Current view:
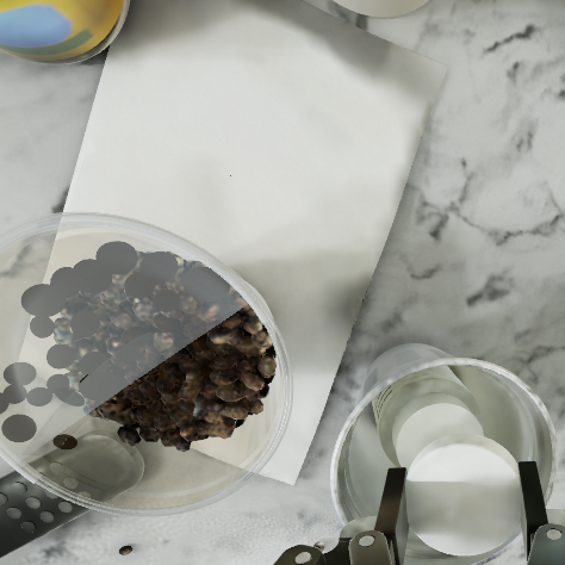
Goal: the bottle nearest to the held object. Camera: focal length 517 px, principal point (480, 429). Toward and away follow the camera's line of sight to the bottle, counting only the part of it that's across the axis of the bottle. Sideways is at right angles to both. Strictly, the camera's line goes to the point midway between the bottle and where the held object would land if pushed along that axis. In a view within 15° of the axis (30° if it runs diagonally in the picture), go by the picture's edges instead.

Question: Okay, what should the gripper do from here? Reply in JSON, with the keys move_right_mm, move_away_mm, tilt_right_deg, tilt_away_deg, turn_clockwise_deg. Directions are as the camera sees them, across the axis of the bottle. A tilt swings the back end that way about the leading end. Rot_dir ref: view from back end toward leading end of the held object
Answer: {"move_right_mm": -0.7, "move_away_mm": -6.5, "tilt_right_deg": 12, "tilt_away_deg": 9, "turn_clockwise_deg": 0}
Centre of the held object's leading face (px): (464, 488)
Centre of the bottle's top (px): (441, 446)
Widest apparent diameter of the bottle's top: 90 px
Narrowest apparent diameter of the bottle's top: 81 px
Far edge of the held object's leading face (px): (487, 537)
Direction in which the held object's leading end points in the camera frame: [0.01, -0.29, 0.96]
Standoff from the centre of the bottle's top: 34 mm
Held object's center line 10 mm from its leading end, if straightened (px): (470, 500)
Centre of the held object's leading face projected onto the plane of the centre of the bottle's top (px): (448, 456)
